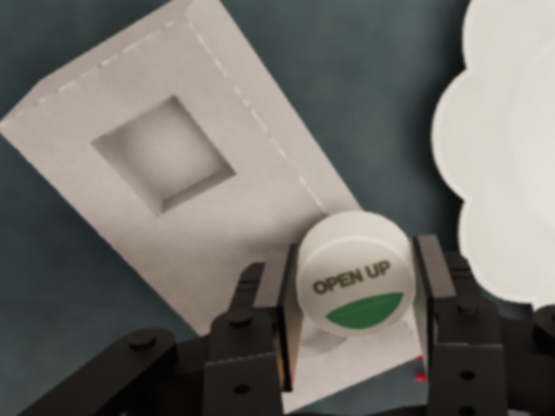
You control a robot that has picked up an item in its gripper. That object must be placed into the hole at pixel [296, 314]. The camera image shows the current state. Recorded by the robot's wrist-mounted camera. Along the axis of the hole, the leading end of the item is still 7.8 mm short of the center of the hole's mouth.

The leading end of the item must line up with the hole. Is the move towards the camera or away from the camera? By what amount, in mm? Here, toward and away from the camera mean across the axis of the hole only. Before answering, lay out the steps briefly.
Leading end at (355,262), hole at (296,314)
Gap along the axis ≈ 7.8 mm
Pushed straight in, it lands at (354,245)
Its miss has a component of 70.1 px towards the camera
Scale that way ≈ 2.66 px/mm
Offset = 70.1 / 2.66 = 26.4 mm
So: away, 26.4 mm

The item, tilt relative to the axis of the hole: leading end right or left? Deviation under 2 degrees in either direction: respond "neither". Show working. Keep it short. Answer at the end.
Leading end at (355,262)
10 mm back along its center line: (356,281)
If it were straight, that would be at (356,285)
The difference has a component of 0.8 px left
At about 3.84 px/mm, that's 0.8 / 3.84 = 0.2 mm
Its tail end leans asin(0.2 / 10) = 1° that way, so its leading end points right
So: neither

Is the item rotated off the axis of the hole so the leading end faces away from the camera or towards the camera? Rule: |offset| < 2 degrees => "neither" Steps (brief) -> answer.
If it were straight, the item would be seen about 38° from end-on
It's seen about 31° from end-on
Its tail end leans 38 - 31 = 7° towards the camera, so its leading end points away from the camera
So: away

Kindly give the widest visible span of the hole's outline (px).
123 px

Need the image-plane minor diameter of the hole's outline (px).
91 px

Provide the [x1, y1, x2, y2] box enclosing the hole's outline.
[235, 266, 357, 358]

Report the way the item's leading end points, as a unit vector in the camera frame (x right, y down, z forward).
[-0.05, -0.43, 0.90]

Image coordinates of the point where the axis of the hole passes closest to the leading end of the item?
(295,333)
